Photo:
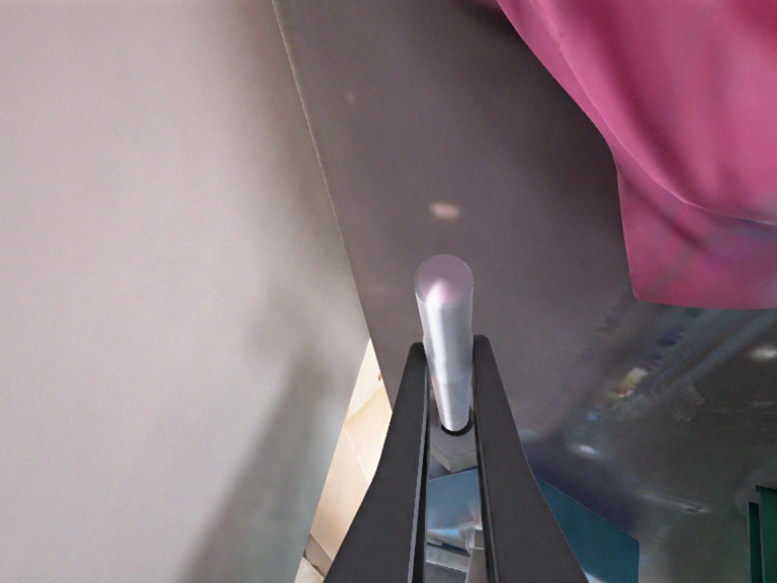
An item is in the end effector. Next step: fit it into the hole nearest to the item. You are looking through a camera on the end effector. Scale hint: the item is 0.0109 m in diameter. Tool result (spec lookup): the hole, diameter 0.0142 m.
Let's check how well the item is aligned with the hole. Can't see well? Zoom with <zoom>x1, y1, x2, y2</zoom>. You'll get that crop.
<zoom>390, 340, 500, 450</zoom>
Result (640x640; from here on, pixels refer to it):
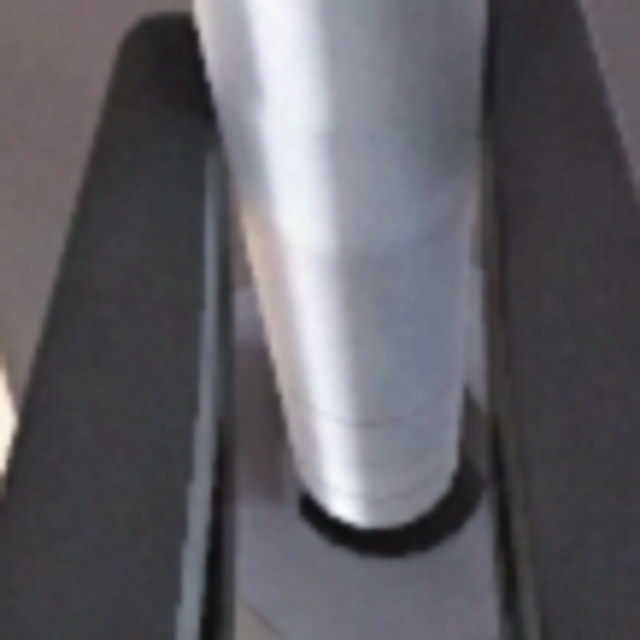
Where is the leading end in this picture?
(375, 445)
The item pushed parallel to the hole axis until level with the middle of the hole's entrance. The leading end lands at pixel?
(377, 453)
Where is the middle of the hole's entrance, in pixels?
(385, 451)
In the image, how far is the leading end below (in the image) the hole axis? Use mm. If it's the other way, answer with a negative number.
0
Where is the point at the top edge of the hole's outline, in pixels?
(379, 347)
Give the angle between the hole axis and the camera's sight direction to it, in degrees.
14 deg
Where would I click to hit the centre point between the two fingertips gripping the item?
(348, 40)
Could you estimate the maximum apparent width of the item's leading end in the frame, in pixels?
167 px
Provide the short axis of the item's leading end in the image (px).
162 px
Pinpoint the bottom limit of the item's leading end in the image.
(380, 529)
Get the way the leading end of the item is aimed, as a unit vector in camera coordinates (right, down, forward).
[0.12, 0.36, 0.92]
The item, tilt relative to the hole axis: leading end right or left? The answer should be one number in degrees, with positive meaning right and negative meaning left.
-1
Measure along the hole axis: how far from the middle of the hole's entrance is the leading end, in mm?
Unclear when looking along the axis: roughly 0 to 14 mm. A look from the side would settle it.
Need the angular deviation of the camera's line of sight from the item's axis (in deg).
9 deg
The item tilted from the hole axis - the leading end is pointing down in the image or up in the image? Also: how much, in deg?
Up, 5 deg
